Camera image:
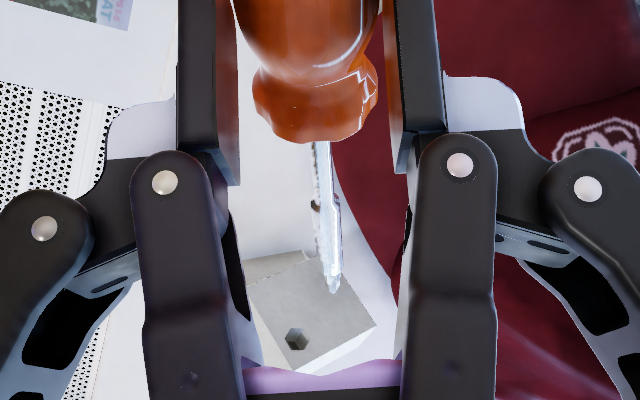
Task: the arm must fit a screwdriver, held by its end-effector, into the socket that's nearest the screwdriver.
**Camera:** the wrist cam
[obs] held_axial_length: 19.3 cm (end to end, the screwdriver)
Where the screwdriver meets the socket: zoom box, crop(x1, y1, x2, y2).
crop(240, 250, 390, 400)
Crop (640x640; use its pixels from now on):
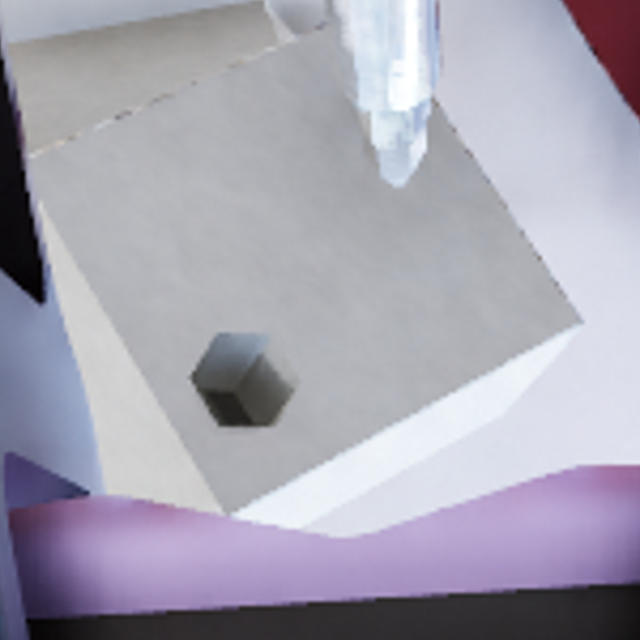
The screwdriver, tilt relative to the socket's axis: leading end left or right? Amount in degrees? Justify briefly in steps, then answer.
Leading end at (397, 179)
30 mm back along its center line: (382, 15)
If it were straight, that would be at (513, 16)
The difference has a component of 124.6 px left
At about 11.94 px/mm, that's 124.6 / 11.94 = 10.4 mm
Its tail end leans asin(10.4 / 30) = 20° that way, so its leading end points right
Answer: Right, 20 degrees
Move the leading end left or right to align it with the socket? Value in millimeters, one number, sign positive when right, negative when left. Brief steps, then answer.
Leading end at (397, 179), socket at (245, 380)
Gap along the axis ≈ 17.0 mm
Pushed straight in, it lands at (341, 258)
Its miss has a component of 94.8 px right
Scale that way ≈ 10.51 px/mm
Offset = 94.8 / 10.51 = 9.0 mm
Answer: -9.0
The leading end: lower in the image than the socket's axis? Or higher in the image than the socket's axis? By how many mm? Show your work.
Leading end at (397, 179), socket at (245, 380)
Gap along the axis ≈ 17.0 mm
Pushed straight in, it lands at (341, 258)
Its miss has a component of 133.4 px up in the image
Scale that way ≈ 10.09 px/mm
Offset = 133.4 / 10.09 = 13.2 mm
Answer: Higher, 13.2 mm
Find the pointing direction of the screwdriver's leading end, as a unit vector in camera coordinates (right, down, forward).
[0.06, 0.55, 0.83]
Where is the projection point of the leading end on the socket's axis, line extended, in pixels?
(298, 304)
